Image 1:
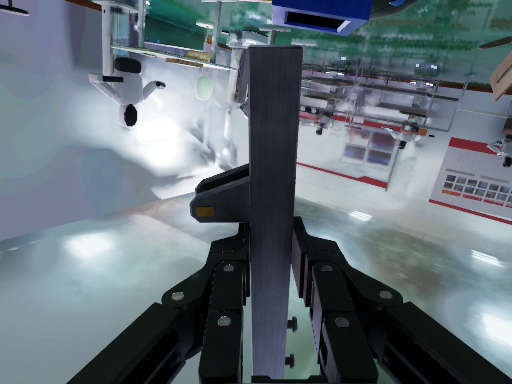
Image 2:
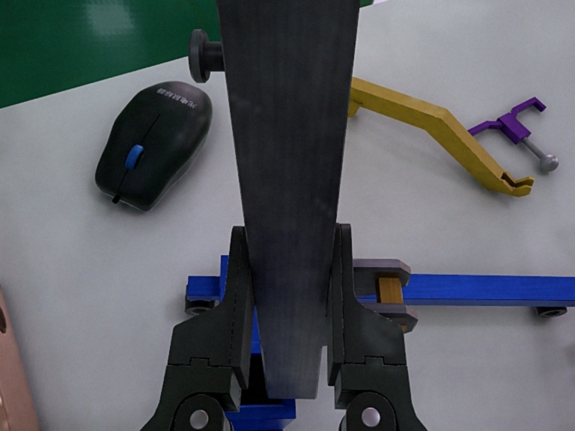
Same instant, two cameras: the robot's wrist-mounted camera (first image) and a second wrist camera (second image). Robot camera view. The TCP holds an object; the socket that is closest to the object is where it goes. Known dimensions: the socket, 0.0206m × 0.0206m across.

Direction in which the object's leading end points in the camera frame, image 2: [0.01, 0.62, 0.79]

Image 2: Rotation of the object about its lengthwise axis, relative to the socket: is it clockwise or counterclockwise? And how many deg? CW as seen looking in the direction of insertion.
4.1° clockwise

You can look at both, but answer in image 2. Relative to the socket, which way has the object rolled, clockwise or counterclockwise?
Clockwise
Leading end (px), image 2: (292, 375)

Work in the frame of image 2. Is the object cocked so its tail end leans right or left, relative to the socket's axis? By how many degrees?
8.8° left
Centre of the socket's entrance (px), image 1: (314, 22)
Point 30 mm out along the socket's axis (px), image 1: (298, 105)

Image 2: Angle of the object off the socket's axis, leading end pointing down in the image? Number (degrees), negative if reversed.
8.9

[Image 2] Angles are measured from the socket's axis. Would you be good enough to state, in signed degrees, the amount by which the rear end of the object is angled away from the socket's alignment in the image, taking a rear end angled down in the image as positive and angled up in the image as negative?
-8.9°
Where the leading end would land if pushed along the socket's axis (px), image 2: (288, 379)
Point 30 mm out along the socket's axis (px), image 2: (264, 363)
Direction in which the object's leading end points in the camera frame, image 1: [0.00, -0.89, -0.46]
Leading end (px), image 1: (273, 45)
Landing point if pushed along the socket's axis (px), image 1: (278, 16)
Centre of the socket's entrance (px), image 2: (257, 379)

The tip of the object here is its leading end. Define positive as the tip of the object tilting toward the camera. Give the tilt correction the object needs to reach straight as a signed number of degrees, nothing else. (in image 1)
-9.6
